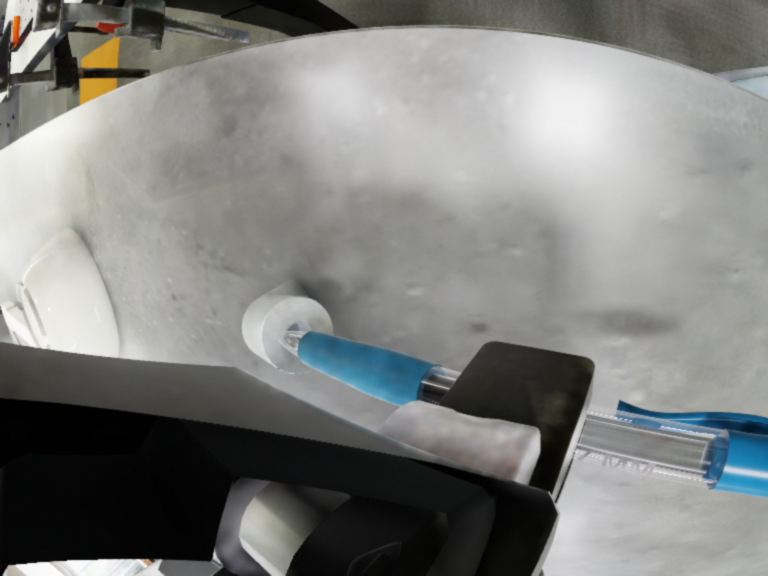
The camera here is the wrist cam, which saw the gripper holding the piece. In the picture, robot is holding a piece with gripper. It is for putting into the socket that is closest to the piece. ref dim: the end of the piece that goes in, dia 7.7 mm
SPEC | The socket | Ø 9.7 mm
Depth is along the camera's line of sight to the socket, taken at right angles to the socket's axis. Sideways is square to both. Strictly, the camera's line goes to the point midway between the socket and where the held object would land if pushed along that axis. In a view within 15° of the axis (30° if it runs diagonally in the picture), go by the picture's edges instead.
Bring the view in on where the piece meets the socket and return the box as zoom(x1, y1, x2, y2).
zoom(200, 260, 330, 390)
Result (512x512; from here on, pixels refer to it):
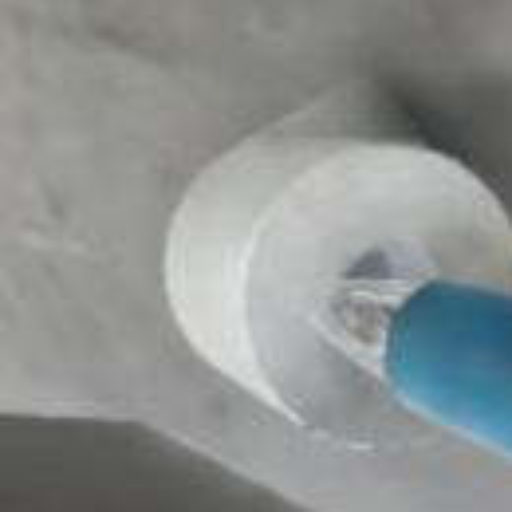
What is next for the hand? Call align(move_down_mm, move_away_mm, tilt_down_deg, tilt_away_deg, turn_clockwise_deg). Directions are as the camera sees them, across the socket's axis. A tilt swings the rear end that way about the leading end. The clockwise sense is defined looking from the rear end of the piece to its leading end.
align(-2.1, 6.0, 0, -17, 0)
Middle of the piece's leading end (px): [323, 302]
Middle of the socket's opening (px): [389, 297]
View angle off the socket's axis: 22 degrees
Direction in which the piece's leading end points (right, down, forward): [-0.76, -0.12, 0.64]
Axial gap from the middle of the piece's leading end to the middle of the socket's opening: 2.0 mm
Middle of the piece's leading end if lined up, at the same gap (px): [398, 300]
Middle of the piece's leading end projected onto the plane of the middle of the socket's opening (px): [315, 299]
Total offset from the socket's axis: 6.4 mm
